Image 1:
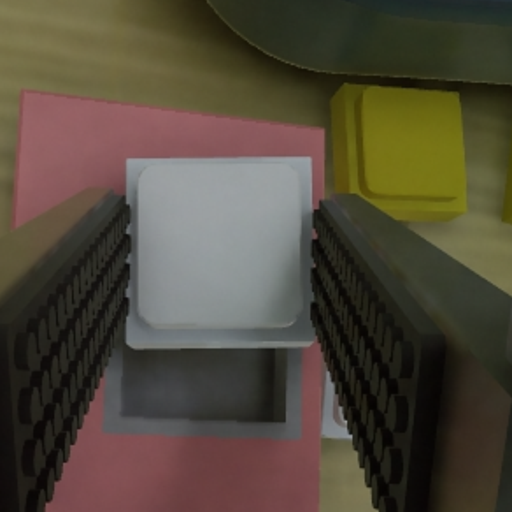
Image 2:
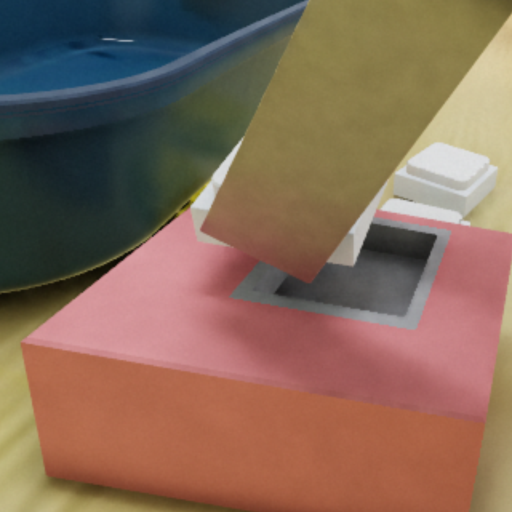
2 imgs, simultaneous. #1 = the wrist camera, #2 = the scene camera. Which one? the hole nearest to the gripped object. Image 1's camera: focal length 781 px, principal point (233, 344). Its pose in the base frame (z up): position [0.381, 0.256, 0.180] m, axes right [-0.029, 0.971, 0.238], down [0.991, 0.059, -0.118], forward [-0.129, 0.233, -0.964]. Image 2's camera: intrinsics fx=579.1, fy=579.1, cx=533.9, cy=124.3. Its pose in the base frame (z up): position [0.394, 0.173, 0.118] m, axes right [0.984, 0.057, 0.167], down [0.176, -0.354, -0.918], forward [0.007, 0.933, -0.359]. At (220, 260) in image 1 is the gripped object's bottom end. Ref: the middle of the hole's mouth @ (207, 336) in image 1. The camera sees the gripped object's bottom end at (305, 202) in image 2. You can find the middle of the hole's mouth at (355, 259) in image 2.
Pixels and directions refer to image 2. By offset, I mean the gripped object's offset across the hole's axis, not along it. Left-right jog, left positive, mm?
-11 mm
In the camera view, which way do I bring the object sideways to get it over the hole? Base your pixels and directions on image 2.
To the right
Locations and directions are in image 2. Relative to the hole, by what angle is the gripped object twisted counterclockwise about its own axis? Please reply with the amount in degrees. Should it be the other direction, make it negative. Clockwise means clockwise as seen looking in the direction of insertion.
3
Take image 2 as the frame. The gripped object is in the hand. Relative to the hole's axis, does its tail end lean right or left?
Left
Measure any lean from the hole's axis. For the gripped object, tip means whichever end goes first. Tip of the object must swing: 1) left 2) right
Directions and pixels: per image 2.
1
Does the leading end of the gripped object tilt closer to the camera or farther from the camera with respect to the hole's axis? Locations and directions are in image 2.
Farther
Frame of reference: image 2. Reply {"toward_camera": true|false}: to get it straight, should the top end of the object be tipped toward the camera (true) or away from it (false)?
{"toward_camera": false}
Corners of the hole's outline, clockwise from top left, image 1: (128, 247), (289, 261), (285, 423), (119, 416)
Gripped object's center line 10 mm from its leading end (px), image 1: (219, 248)
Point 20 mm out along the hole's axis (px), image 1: (232, 320)
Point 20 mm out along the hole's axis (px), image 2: (360, 183)
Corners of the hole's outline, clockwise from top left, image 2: (315, 213), (437, 234), (404, 317), (251, 290)
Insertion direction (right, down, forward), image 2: [-0.17, 0.92, 0.36]
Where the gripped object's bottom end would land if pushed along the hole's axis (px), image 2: (303, 253)
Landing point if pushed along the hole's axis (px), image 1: (204, 276)
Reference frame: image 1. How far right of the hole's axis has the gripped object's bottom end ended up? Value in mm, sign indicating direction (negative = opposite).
-1
